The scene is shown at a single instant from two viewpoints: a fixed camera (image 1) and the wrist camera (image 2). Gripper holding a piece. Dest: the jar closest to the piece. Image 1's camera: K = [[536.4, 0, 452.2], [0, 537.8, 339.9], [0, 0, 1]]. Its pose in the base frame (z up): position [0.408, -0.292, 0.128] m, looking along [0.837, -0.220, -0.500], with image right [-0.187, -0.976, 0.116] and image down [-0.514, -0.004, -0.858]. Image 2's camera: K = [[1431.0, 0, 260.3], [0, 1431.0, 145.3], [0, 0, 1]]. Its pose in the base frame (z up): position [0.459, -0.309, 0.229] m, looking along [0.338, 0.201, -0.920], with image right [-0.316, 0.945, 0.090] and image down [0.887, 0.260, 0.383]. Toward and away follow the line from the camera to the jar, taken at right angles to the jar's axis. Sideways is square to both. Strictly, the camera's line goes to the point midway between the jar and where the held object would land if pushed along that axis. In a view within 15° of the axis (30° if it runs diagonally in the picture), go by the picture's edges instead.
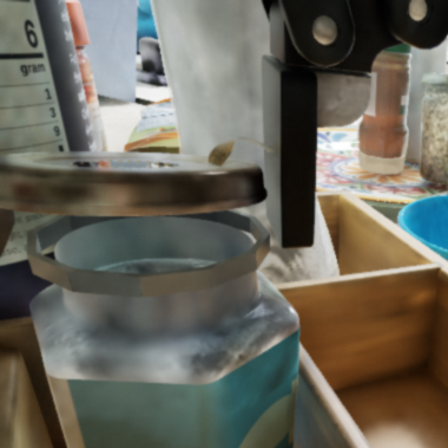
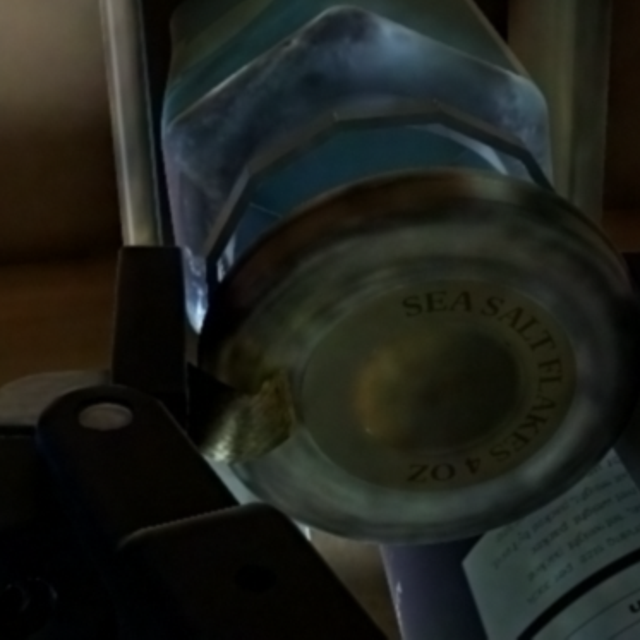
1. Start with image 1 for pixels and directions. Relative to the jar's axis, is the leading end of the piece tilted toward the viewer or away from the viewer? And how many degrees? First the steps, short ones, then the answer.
If it were straight, the piece would be seen about 73° from end-on
It's seen about 82° from end-on
Its tail end leans 82 - 73 = 9° away from the viewer, so its leading end points toward the viewer
So: toward, 9°

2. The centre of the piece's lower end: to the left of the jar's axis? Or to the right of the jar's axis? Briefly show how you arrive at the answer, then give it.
Leading end at [139, 196], jar at [156, 232]
Gap along the axis ≈ 6.1 mm
Pushed straight on, it lands at [144, 225]
Its miss has a component of 10.9 px to the left
Scale that way ≈ 5.43 px/mm
Offset = 10.9 / 5.43 = 2.0 mm
So: left

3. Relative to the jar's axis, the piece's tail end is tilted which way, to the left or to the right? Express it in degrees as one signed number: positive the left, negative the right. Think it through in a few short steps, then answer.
Leading end at [139, 196]
10 mm back along its center line: [131, 144]
If it were straight, that would be at [130, 145]
The difference has a component of 1.1 px to the right
At about 5.83 px/mm, that's 1.1 / 5.83 = 0.2 mm
Its tail end leans asin(0.2 / 10) = 1° that way, so its leading end points to the left
So: -1

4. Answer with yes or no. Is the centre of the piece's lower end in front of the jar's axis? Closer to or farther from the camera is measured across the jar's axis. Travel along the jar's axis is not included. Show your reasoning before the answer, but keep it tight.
Image 1: leading end at [139, 196], jar at [156, 232]
Image 2: leading end at [418, 352], jar at [393, 288]
Let g be the gap along the axis, d the offset away from image 1's camera, and s the offset to the right in image 1
s ≈ -2.0 mm
In image 1 it looks 7.4 mm out along the axis: 0.94 g + 0.34 d = 7.4
In image 2 it looks 7.7 mm out along the axis: 0.5 g + 0.81 d - 0.31 s = 7.7
Solving: g = 6.1 mm, d = 5.0 mm
So: no
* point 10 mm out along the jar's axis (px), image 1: [148, 183]
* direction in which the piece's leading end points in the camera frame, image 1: [-0.06, 0.93, 0.37]
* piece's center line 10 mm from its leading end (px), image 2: [433, 412]
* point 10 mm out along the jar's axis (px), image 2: [409, 331]
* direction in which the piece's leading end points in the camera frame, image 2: [-0.07, -0.52, 0.85]
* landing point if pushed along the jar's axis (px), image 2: [408, 325]
